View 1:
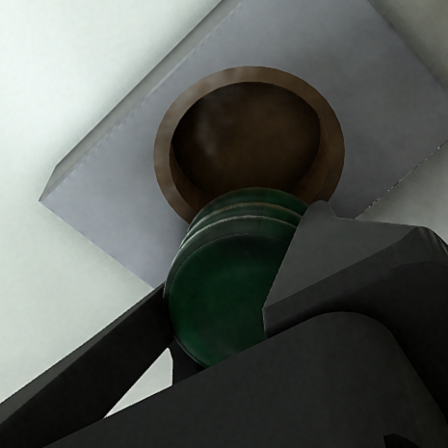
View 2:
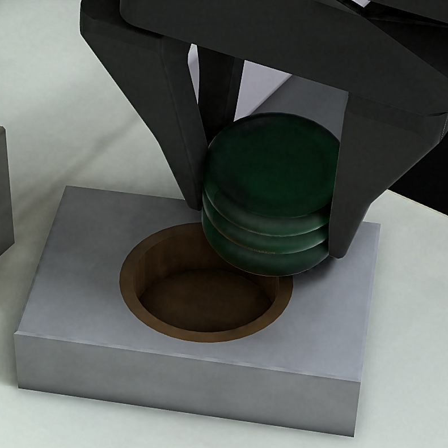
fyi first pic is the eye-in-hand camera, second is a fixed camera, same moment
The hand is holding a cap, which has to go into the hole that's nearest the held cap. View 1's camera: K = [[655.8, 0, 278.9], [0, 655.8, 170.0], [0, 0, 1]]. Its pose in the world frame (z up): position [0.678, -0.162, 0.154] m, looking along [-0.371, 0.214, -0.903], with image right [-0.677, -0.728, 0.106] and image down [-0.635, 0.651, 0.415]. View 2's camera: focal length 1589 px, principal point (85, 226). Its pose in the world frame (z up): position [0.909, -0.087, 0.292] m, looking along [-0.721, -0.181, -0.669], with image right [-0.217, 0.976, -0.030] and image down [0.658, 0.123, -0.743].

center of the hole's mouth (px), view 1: (250, 159)
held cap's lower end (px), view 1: (259, 256)
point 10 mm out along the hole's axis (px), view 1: (253, 178)
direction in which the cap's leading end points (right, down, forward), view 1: [0.05, -0.34, 0.94]
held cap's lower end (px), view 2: (270, 222)
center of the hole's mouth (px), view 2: (205, 280)
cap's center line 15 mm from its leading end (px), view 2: (275, 183)
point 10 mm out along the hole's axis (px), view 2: (206, 250)
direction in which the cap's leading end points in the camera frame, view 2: [0.02, 0.62, 0.79]
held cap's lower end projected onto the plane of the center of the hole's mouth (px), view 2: (269, 243)
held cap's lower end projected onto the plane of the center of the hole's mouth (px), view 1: (257, 240)

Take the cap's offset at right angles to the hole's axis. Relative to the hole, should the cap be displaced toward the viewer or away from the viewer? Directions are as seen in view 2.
Toward the viewer

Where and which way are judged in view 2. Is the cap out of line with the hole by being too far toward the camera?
No

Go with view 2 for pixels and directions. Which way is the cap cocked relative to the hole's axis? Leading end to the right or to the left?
left

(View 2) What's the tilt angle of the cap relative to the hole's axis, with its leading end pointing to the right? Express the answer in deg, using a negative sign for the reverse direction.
-2

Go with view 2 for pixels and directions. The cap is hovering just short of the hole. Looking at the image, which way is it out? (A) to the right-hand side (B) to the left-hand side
A

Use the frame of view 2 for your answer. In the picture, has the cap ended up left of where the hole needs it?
No

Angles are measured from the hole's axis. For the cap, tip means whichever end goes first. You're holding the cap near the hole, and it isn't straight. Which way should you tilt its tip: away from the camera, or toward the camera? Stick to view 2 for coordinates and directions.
toward

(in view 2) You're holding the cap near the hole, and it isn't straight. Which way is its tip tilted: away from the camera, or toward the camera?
away
